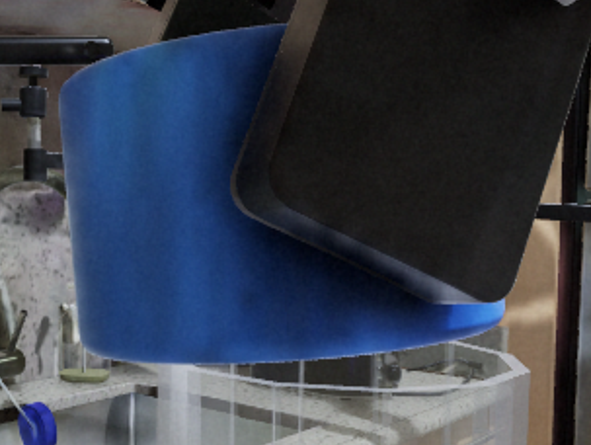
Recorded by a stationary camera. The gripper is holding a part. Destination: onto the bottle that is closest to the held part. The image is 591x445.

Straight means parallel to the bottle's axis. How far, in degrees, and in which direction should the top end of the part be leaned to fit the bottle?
6° to the right
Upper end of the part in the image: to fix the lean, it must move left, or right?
right
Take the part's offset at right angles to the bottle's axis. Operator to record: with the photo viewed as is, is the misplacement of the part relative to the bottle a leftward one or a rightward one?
Leftward
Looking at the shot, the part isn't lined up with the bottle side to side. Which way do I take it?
Right
